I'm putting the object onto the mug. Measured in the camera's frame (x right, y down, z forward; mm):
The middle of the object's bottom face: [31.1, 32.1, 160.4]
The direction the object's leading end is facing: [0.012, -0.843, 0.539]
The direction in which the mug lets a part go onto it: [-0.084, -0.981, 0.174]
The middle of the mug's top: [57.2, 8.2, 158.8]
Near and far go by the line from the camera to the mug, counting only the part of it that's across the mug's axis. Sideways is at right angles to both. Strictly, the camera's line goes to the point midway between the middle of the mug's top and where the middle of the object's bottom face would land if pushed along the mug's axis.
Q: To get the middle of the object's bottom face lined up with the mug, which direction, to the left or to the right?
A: right

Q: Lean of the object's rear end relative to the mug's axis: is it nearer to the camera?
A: yes

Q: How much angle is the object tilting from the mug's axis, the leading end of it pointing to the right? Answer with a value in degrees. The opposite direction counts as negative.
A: -0.9
